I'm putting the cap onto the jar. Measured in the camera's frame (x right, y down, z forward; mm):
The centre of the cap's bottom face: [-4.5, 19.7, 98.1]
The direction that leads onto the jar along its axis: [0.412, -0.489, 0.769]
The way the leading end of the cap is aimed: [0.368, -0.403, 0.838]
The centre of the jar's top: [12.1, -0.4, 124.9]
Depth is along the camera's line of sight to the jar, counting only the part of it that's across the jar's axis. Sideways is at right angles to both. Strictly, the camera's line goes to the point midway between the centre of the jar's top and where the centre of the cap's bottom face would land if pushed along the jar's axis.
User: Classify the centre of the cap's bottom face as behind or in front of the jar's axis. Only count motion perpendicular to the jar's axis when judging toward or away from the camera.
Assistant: behind

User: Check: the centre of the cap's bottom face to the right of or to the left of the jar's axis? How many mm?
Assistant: 0 mm

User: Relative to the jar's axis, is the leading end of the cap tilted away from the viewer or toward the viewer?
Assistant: away
